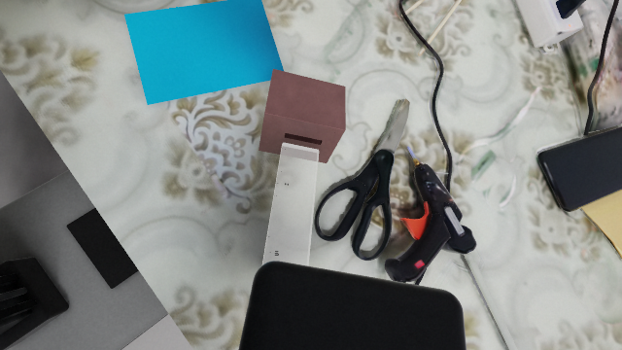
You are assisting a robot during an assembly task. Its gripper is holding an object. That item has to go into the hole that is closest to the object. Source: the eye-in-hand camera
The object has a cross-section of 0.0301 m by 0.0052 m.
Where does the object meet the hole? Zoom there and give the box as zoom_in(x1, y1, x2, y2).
zoom_in(130, 80, 350, 300)
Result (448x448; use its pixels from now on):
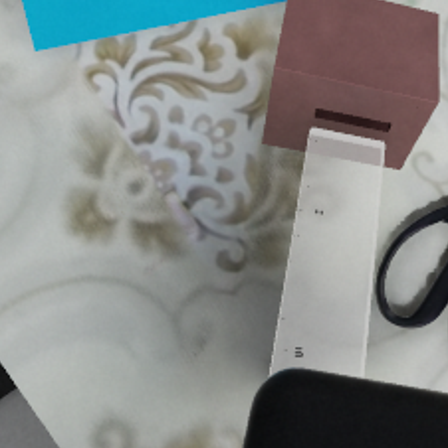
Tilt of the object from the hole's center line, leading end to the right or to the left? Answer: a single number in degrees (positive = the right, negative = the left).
1
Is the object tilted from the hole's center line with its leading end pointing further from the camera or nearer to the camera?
nearer
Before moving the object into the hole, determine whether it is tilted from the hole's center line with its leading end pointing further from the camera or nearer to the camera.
nearer
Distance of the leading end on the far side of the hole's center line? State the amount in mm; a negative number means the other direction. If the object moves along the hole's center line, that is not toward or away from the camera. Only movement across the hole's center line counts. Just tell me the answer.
0.7
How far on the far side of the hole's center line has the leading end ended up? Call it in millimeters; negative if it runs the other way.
0.7
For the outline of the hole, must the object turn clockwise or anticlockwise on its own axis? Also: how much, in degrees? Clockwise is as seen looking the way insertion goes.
clockwise, 1 degree
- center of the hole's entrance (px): (353, 120)
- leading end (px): (347, 137)
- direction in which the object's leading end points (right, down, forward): [0.09, -0.88, 0.46]
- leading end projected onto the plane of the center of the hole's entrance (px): (349, 121)
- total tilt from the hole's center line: 4 degrees
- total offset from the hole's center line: 1.7 mm
